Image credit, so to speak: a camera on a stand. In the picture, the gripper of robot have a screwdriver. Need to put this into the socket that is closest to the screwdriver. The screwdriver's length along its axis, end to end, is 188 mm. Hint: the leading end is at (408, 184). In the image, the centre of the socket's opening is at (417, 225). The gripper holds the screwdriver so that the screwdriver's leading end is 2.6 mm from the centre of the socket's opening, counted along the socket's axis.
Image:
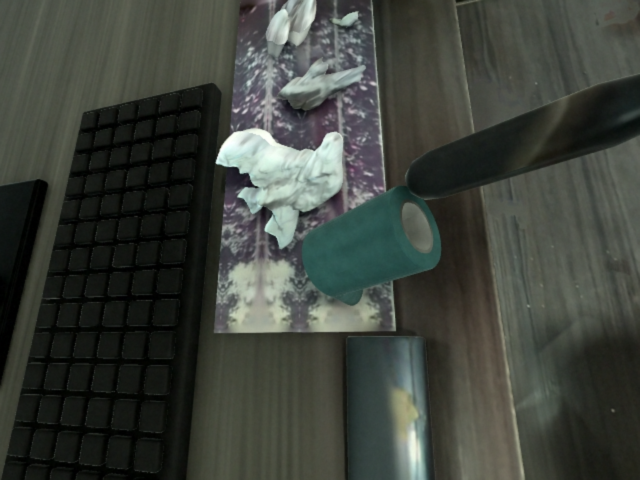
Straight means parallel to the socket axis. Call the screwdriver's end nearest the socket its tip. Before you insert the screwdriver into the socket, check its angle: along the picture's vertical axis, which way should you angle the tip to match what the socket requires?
Down

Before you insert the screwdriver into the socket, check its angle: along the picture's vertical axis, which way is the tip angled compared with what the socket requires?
Up

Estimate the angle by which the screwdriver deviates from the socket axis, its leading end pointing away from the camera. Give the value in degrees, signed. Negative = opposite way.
-3

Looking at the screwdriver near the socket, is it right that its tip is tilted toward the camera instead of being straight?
Yes
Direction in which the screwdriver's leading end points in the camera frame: [-0.75, 0.21, 0.63]
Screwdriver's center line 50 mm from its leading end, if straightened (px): (543, 116)
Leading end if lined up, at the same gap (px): (422, 223)
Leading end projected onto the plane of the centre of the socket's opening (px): (403, 186)
